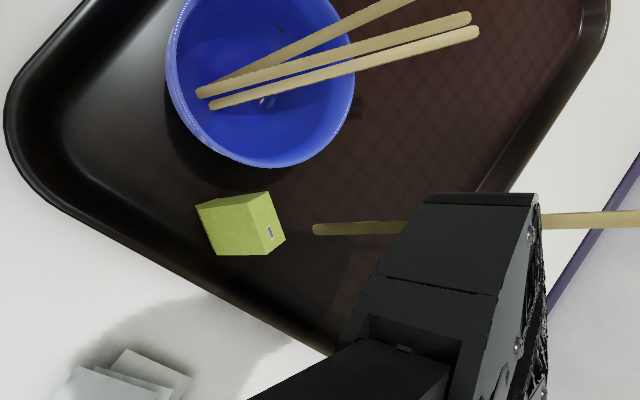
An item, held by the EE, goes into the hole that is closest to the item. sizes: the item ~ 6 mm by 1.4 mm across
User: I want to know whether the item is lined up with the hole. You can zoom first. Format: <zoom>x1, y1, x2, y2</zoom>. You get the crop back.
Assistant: <zoom>250, 170, 370, 290</zoom>
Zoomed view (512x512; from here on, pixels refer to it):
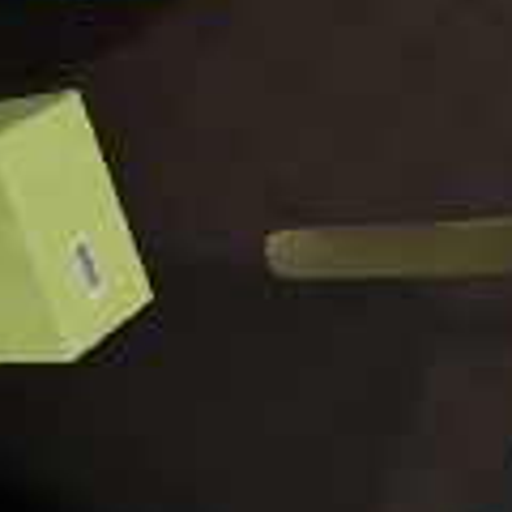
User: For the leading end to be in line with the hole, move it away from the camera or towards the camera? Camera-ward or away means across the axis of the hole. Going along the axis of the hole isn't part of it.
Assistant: Towards
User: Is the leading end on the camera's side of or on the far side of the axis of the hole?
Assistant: Far side
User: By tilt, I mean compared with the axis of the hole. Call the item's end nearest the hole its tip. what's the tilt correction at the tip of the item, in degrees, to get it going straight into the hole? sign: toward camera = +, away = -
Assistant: -6.4°
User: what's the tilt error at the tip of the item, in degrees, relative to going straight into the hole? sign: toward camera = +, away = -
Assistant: +6.4°
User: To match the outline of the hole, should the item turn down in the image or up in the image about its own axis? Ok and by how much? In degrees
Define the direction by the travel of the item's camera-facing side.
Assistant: Hard to tell from this view: probably between 6.0° up and 24.0° down. I'd look again from closer, or from another side.
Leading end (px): (268, 255)
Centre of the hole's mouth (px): (88, 266)
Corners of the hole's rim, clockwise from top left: (73, 246), (84, 238), (102, 286), (91, 294)
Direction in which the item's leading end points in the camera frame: [-0.86, 0.07, 0.50]
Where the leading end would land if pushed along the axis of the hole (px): (98, 265)
